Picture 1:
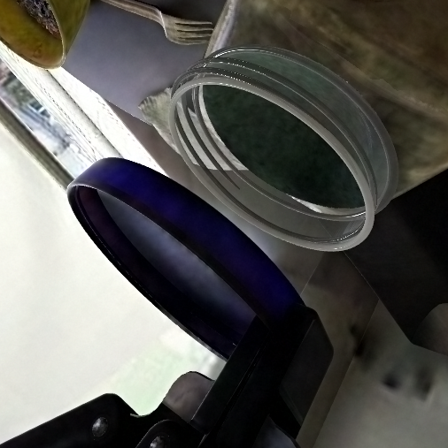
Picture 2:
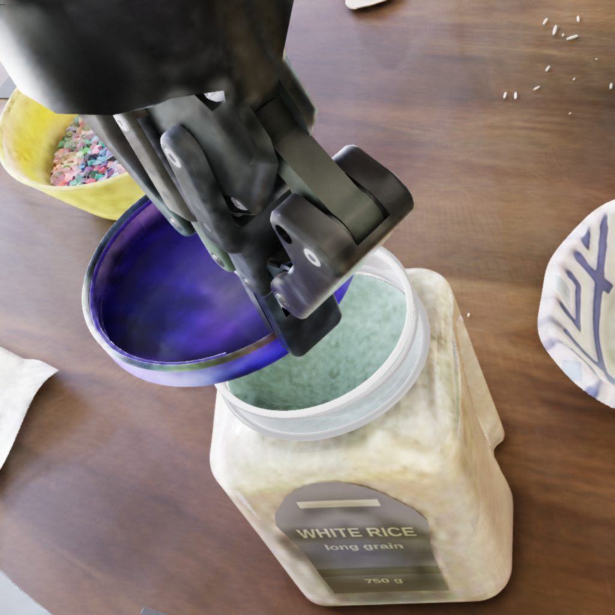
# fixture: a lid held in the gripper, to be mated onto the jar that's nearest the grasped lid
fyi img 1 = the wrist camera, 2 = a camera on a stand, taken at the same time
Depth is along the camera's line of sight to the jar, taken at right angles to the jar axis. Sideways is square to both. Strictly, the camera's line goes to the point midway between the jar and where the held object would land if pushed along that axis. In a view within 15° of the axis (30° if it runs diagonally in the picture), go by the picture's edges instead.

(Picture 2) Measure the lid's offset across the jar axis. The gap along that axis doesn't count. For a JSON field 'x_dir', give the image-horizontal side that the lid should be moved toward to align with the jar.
right
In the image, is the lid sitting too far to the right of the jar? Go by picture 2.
No
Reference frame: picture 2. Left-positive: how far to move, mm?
-17 mm
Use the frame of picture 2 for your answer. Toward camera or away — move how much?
8 mm toward the camera.
